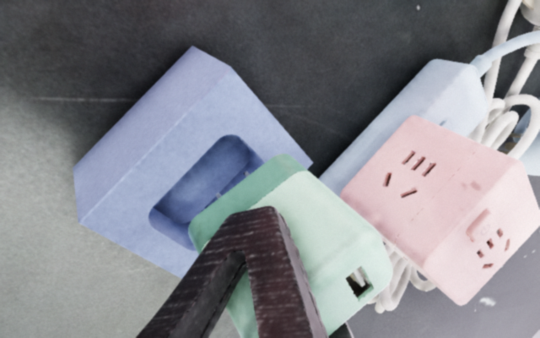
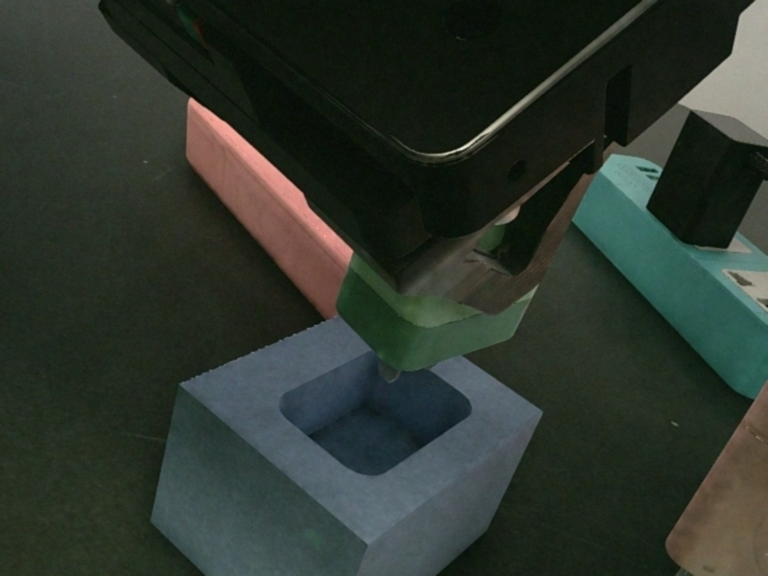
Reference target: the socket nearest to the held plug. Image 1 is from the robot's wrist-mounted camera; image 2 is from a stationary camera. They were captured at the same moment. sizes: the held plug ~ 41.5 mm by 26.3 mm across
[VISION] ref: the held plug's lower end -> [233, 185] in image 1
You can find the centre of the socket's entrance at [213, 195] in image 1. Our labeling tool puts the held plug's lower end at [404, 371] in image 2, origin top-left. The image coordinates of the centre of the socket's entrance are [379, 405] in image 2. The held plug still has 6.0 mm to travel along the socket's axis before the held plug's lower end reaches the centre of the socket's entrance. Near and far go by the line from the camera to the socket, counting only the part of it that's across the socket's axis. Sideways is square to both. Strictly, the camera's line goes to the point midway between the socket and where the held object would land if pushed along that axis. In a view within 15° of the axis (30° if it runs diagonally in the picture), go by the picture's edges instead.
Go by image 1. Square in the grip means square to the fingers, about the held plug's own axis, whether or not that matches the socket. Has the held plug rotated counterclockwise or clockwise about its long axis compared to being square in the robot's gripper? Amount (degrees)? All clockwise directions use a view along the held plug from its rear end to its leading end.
clockwise, 2 degrees

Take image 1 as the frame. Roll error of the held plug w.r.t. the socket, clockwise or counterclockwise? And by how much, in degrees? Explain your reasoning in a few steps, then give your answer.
Across its leading end, its midline runs from [217, 197] to [248, 173]
Matched to the socket, that would run from [219, 199] to [246, 171]
So it's rolled about 10° clockwise
=> clockwise, 10 degrees

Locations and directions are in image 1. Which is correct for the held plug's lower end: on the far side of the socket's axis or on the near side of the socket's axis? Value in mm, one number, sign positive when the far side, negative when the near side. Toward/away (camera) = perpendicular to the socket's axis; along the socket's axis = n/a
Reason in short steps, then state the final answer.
Image 1: leading end at [233, 185], socket at [213, 195]
Image 2: leading end at [404, 371], socket at [379, 405]
Let g be the gap along the axis, d the offset away from image 1's camera, and s the offset to the right in image 1
s ≈ 8.0 mm
In image 1 it looks 1.1 mm out along the axis: 0.58 g + 0.82 d - 0.04 s = 1.1
In image 2 it looks 9.5 mm out along the axis: 0.8 g - 0.37 d + 0.48 s = 9.5
Solving: g = 5.9 mm, d = -2.5 mm
=> -2.5

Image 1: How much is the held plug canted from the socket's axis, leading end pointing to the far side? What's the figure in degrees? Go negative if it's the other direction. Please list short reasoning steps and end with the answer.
If it were straight, the held plug would be seen about 36° from end-on
It's seen about 39° from end-on
Its rear end leans 39 - 36 = 3° to the far side, so its leading end points to the near side
=> -3
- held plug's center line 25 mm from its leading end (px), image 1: [264, 224]
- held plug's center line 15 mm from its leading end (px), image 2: [424, 323]
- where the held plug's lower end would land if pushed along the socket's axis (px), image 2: [397, 390]
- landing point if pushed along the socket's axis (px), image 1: [227, 178]

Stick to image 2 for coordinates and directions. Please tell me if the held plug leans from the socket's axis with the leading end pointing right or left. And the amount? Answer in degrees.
left, 2 degrees
